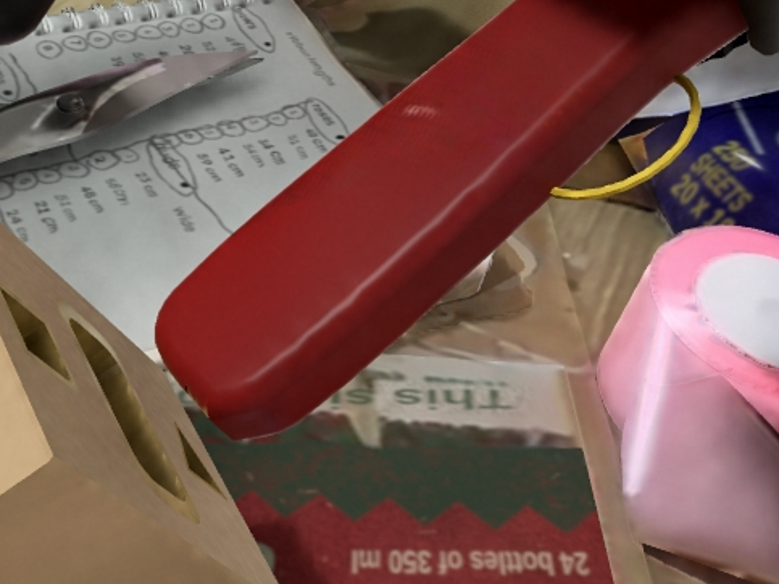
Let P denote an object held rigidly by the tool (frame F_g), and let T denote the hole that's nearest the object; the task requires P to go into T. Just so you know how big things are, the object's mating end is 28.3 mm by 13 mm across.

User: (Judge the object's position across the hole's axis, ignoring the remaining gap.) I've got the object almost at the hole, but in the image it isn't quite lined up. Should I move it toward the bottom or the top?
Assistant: top
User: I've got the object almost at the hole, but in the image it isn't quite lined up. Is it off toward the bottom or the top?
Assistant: bottom
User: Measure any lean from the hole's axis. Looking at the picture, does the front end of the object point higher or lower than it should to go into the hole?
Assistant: lower
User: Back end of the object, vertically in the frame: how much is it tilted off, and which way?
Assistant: 7°, up
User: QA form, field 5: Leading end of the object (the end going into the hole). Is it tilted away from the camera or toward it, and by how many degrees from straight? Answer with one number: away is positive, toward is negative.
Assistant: -3°
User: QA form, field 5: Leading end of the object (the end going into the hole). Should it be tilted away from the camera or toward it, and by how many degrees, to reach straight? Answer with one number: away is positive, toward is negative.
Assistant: 3°
